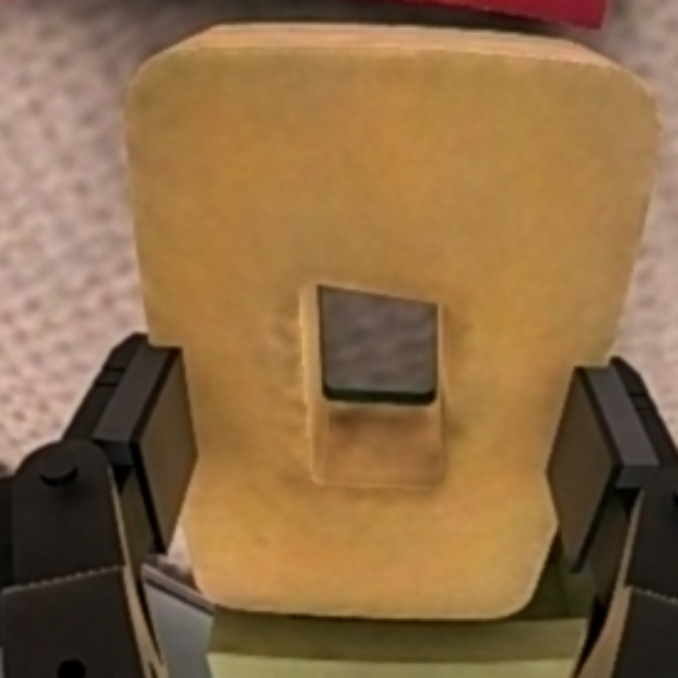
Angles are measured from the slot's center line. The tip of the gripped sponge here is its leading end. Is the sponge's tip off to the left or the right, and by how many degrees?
The right, 1.8°
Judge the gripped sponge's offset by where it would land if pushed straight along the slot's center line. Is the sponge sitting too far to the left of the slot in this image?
Yes
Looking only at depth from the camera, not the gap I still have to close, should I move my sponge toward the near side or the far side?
Toward the far side.
